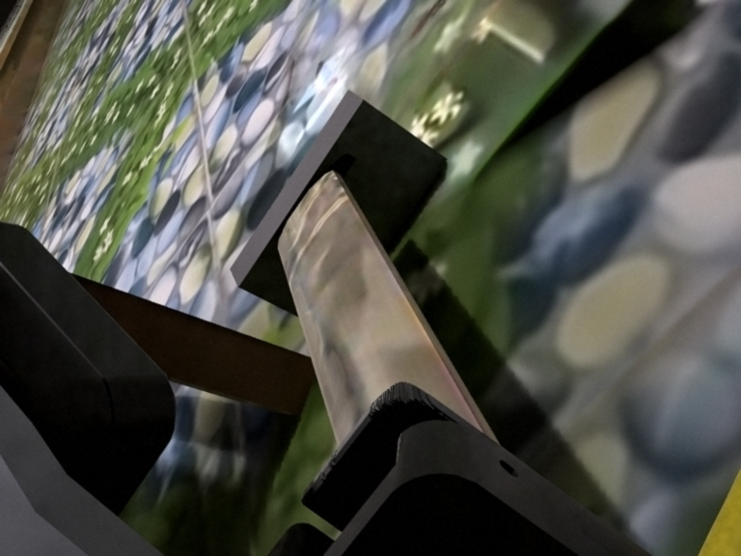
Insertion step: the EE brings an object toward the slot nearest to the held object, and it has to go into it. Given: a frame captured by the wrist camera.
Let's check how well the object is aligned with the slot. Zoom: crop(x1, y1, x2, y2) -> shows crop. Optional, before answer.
crop(170, 70, 490, 390)
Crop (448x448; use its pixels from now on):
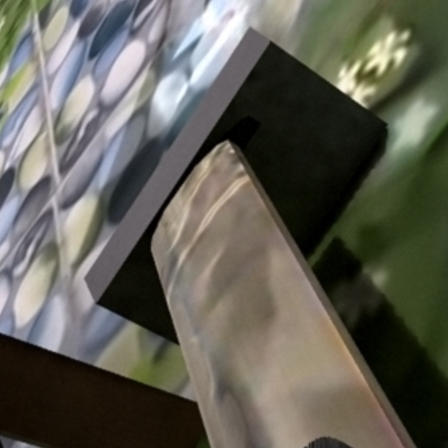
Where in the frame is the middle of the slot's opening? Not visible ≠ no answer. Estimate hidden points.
[211, 174]
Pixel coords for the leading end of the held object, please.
[189, 195]
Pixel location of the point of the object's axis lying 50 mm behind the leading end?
[213, 251]
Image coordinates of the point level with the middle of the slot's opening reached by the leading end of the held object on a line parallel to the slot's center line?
[186, 191]
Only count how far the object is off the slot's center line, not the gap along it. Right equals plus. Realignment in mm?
9.0 mm
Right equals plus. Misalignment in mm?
-9.0 mm
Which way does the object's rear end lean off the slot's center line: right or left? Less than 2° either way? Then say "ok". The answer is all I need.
left
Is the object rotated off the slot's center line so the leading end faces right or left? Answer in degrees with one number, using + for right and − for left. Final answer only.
+7
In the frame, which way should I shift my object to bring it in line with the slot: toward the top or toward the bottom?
top
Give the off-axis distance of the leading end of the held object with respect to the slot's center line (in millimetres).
10.4 mm
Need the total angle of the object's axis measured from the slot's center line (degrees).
7°
